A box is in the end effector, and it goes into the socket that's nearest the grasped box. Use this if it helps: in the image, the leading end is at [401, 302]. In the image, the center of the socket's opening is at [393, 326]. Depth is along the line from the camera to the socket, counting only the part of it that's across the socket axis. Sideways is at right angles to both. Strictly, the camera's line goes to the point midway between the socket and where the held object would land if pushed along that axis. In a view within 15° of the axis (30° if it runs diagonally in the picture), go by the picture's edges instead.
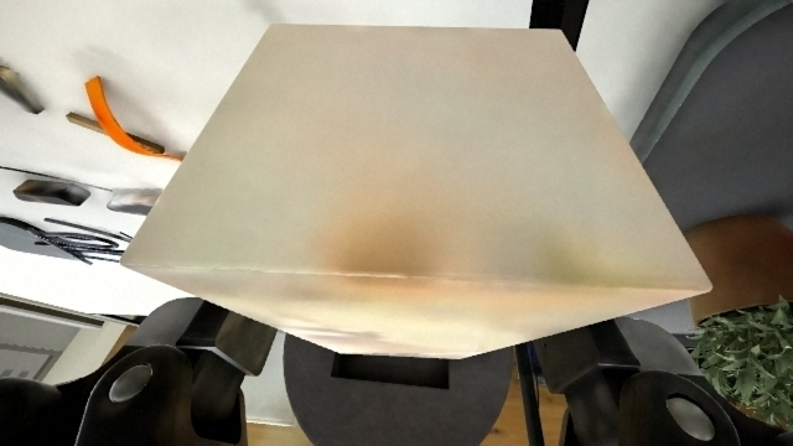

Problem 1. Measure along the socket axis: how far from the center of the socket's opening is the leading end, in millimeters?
Can't tell exactly from nearly end-on: about 5 to 24 mm. A look from the side would settle it.

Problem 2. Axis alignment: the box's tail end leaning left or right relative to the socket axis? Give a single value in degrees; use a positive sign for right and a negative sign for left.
4

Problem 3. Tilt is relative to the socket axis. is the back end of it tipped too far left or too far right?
right
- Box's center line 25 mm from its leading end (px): [402, 290]

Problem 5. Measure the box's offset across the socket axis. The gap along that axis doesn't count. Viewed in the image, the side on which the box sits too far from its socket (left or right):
Right

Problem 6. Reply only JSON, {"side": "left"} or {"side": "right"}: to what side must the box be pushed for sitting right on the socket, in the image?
{"side": "left"}
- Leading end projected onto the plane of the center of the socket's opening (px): [403, 308]

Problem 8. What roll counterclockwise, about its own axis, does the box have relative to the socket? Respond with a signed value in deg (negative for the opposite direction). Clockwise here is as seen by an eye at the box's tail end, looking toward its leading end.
3

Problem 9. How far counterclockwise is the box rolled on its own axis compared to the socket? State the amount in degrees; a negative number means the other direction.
3

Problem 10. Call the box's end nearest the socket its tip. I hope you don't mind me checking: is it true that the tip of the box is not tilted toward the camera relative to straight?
Yes

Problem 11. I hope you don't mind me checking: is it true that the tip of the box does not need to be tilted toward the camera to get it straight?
No

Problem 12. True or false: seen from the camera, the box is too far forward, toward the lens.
False
